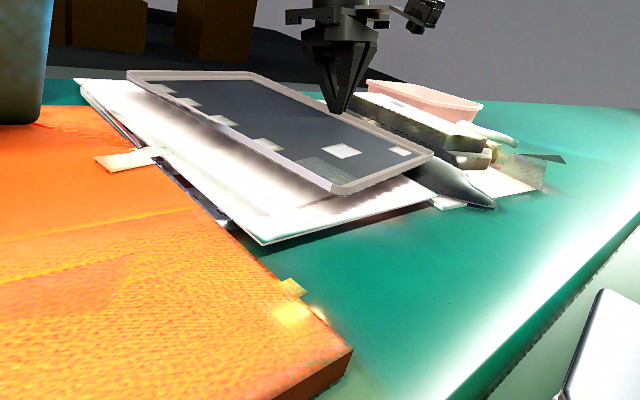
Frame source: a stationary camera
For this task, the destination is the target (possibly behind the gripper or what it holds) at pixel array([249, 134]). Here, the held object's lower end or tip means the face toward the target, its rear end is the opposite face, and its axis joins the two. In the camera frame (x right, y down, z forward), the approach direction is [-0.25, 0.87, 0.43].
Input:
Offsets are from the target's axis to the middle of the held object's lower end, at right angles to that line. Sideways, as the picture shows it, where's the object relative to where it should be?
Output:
Too far right
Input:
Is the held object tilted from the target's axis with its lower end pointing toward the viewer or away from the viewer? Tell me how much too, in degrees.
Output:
Away, 0.6 degrees
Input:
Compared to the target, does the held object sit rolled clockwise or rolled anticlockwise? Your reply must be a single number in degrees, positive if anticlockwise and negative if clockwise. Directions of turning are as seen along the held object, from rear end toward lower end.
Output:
8.5
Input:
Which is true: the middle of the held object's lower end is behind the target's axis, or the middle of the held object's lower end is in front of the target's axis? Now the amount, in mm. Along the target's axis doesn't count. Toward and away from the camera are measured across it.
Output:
Unclear from this view: probably between 9.0 mm behind and 22.0 mm behind. I'd look again from closer, or from another side.
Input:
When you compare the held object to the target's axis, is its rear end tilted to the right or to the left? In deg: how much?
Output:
Left, 0.3 degrees
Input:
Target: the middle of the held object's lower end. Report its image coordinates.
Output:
(281, 120)
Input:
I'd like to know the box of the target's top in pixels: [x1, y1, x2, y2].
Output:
[73, 77, 441, 247]
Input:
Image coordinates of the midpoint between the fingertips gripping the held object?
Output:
(337, 113)
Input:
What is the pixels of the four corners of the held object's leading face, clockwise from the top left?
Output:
(123, 79), (250, 78), (433, 160), (339, 200)
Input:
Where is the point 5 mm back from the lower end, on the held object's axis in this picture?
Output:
(282, 115)
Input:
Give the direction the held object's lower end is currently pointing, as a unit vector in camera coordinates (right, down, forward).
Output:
[-0.24, 0.86, 0.44]
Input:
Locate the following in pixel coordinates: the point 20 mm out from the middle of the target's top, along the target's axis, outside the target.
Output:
(253, 113)
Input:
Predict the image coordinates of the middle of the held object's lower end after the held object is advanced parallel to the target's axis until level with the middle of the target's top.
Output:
(277, 136)
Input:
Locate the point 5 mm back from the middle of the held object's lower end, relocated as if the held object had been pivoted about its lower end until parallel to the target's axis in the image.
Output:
(282, 115)
